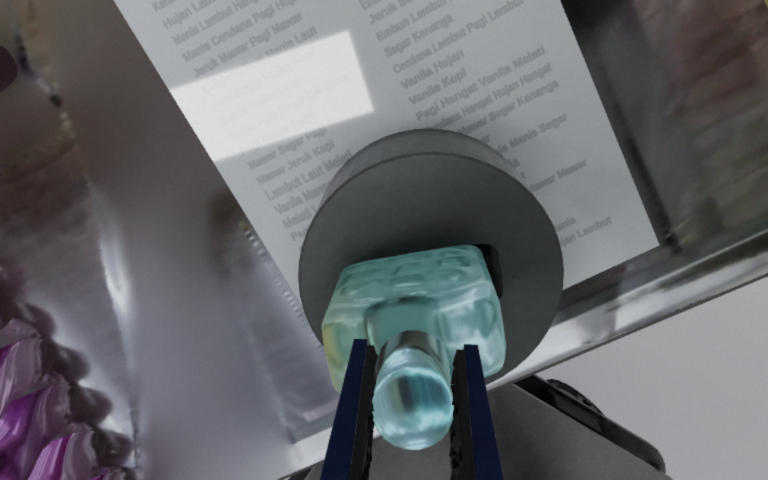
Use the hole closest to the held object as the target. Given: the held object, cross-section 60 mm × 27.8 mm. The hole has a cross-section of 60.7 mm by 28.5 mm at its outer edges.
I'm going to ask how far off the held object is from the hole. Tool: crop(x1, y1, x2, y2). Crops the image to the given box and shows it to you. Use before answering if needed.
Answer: crop(240, 140, 580, 480)
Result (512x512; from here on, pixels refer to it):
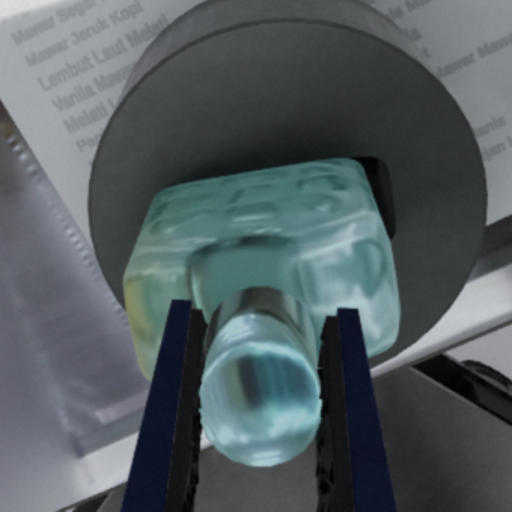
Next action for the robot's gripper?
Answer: Swing the held object's back end 5.1° farther from the camera, pivoting on its leading end. Shift the held object 6.6 mm right and 1.3 mm farther from the camera. Then guide it straight in.
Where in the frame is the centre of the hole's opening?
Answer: [286, 215]
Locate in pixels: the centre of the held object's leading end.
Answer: [262, 216]
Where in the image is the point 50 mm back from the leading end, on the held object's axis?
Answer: [261, 284]
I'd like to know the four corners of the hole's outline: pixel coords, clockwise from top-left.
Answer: [171, 186], [386, 151], [399, 244], [190, 276]
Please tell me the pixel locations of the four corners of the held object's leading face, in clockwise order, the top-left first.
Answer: [149, 187], [361, 152], [375, 245], [168, 277]
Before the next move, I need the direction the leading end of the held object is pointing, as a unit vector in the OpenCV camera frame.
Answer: [0.05, -0.25, 0.97]
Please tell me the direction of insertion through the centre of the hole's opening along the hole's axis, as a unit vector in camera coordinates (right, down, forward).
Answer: [0.03, -0.33, 0.94]
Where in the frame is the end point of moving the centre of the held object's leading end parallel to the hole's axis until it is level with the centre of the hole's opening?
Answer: [262, 212]
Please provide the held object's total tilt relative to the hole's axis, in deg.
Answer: 5.1°
